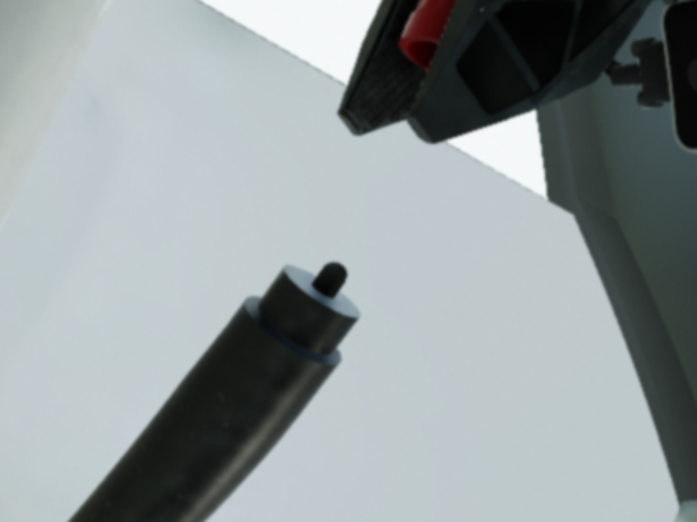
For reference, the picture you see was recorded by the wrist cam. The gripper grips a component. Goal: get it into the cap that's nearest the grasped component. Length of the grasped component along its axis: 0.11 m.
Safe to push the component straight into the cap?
Not yet. Tilt the component's tail end 7° right and 7° closer to the camera, pivoting on its leading end. Move the component 2.0 mm right and 0.8 mm farther from the camera. Then slide it straight in.
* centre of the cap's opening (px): [449, 64]
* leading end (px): [341, 263]
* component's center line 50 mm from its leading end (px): [171, 481]
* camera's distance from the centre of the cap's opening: 9.8 cm
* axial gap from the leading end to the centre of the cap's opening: 35.7 mm
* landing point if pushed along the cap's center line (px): [439, 57]
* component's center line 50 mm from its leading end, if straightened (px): [191, 515]
